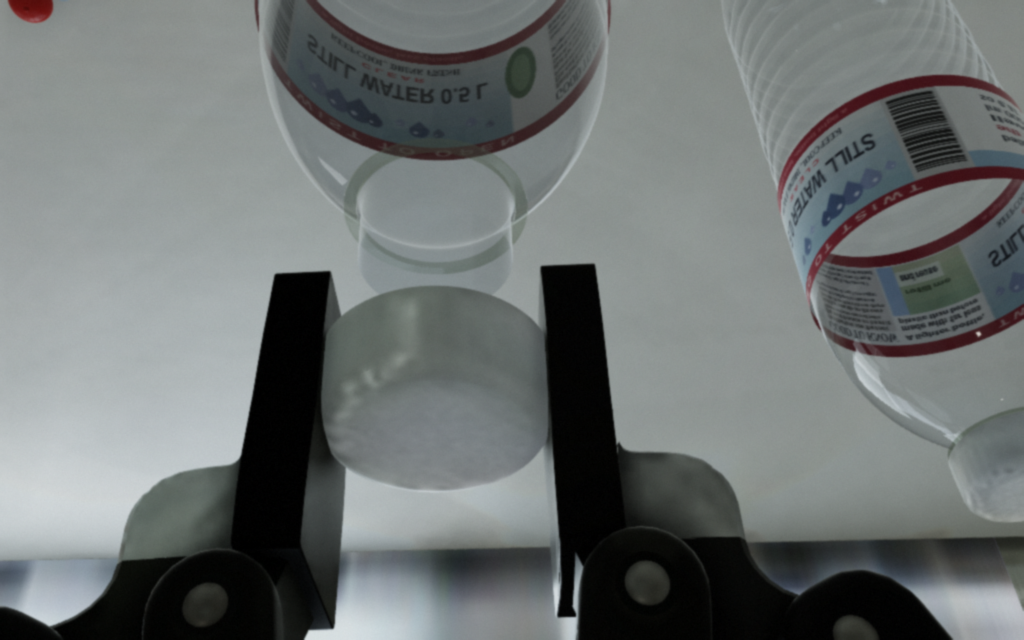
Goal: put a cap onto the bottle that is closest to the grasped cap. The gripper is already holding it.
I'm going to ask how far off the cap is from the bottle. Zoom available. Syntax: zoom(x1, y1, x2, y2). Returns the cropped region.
zoom(220, 100, 640, 520)
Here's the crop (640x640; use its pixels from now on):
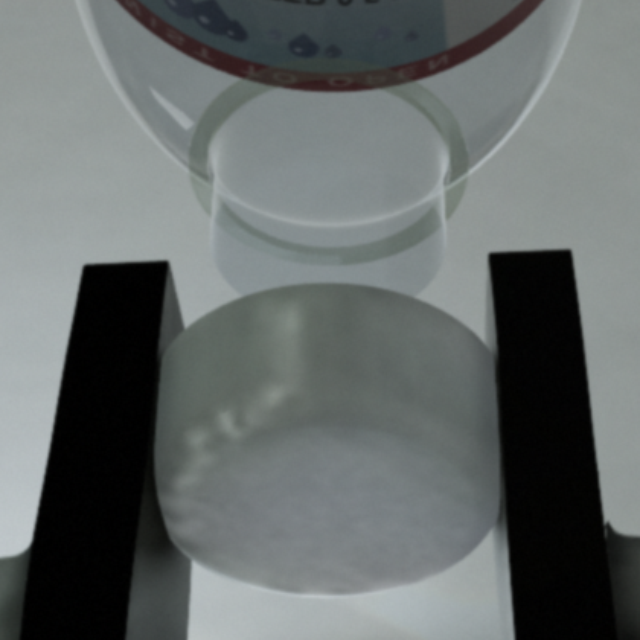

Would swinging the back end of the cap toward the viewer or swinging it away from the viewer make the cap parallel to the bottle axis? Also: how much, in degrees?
0.7 degrees away

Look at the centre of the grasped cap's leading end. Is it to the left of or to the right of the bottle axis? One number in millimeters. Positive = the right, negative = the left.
0.2

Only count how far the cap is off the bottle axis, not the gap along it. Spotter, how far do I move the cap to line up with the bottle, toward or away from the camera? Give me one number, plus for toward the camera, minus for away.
-6.2 mm

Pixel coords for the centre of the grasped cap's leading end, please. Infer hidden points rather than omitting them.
[329, 395]

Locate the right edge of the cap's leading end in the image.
[502, 396]

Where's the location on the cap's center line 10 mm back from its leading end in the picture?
[328, 497]

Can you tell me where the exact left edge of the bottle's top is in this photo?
[208, 244]

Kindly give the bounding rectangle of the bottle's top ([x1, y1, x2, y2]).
[210, 160, 446, 321]

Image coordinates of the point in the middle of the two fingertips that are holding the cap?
[331, 324]

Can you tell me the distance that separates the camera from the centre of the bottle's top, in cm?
14.0 cm

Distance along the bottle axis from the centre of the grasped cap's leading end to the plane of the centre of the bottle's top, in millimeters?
22.5 mm

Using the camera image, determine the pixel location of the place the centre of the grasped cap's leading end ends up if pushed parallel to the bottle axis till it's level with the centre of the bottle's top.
[331, 200]
